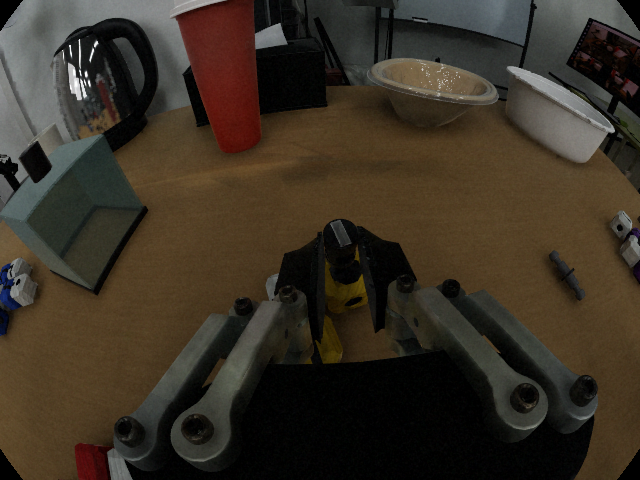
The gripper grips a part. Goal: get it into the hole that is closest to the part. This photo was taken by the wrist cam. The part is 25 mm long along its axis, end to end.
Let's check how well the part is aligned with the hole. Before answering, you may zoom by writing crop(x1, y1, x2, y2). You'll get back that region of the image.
crop(280, 190, 390, 300)
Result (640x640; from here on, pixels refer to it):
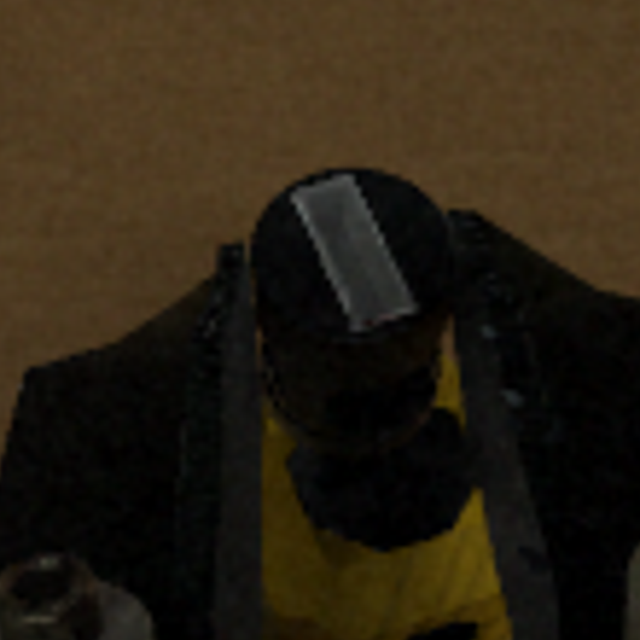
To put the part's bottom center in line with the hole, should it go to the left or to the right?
right
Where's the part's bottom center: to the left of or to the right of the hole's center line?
left
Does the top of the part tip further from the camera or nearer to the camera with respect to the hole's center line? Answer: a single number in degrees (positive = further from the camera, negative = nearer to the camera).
-9
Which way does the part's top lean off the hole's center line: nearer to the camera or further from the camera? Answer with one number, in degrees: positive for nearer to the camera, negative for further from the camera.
9
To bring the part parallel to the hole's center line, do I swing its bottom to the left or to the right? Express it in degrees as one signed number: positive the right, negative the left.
0
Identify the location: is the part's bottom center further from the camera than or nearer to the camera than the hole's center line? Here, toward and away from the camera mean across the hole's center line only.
further
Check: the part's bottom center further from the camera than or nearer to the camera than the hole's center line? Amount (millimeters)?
5.2 mm further
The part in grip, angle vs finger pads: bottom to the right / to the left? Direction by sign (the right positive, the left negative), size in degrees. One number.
-2
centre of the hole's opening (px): (384, 465)
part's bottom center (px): (350, 386)
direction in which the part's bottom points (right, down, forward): [0.06, 0.50, 0.86]
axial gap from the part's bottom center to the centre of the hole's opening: 5.7 mm
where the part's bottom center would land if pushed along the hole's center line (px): (348, 419)
